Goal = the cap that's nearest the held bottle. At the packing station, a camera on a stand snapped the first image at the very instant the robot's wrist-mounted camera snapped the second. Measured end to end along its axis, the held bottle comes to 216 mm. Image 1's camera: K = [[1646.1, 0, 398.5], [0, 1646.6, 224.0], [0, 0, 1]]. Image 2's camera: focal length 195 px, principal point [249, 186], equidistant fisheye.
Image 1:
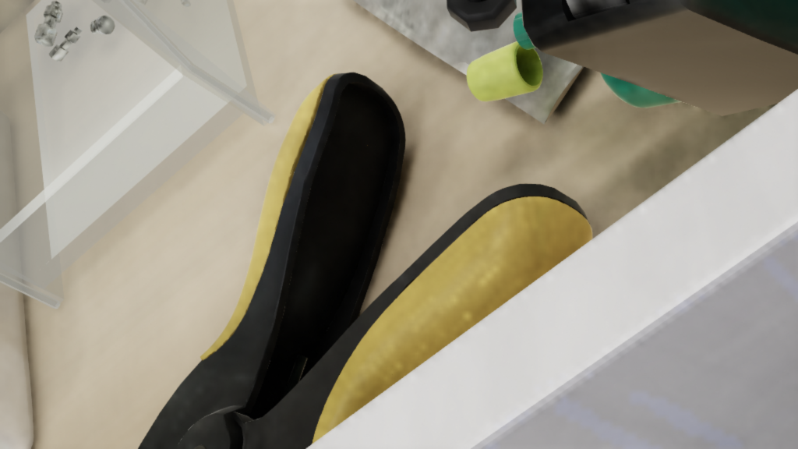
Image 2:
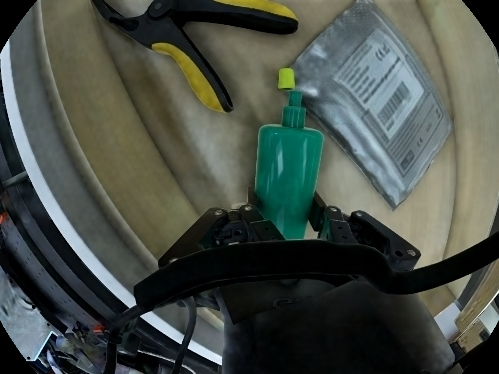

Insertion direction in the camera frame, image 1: [-0.75, 0.20, 0.63]
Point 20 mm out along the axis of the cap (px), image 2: [286, 115]
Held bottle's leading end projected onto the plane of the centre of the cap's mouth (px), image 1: [516, 33]
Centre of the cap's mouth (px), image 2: [286, 88]
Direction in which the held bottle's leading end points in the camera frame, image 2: [0.05, -0.91, -0.40]
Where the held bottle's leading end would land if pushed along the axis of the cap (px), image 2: [295, 88]
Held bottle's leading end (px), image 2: [295, 91]

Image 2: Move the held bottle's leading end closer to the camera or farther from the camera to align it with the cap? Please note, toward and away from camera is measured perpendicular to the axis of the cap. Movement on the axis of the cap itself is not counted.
Farther

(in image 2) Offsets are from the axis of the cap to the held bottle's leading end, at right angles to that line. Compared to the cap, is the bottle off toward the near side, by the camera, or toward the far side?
Toward the near side, 4.4 mm.
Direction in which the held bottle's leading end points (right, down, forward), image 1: [-0.75, 0.14, 0.64]
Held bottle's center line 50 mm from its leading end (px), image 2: [289, 160]
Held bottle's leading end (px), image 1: [524, 30]
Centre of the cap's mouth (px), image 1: [529, 65]
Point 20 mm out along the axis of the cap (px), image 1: [602, 41]
